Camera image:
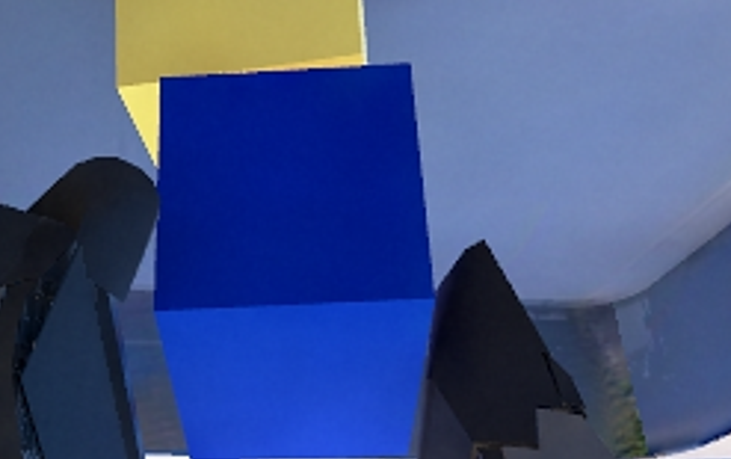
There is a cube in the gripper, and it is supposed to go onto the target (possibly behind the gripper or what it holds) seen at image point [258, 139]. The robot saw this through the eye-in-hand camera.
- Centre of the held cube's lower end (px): [288, 176]
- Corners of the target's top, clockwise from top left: [115, 87], [364, 54], [378, 182], [174, 206]
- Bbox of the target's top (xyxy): [115, 54, 378, 206]
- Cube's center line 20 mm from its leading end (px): [293, 315]
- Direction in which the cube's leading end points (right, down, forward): [-0.01, -0.90, 0.43]
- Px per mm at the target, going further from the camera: 4.4
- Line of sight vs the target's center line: 58.9°
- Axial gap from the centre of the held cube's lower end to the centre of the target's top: 4.2 mm
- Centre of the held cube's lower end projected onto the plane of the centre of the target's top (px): [286, 145]

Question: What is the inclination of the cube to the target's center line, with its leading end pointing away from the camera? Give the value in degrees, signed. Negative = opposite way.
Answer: 10.2

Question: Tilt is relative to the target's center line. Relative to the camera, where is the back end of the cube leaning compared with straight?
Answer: Toward the camera

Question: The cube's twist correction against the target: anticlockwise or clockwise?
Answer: The twist correction is anticlockwise.

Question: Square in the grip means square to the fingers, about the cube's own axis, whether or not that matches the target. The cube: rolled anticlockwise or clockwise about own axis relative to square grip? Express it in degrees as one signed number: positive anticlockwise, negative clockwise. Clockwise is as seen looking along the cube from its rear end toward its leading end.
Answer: -0.2

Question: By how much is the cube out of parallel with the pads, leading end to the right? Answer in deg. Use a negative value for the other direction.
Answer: -0.6
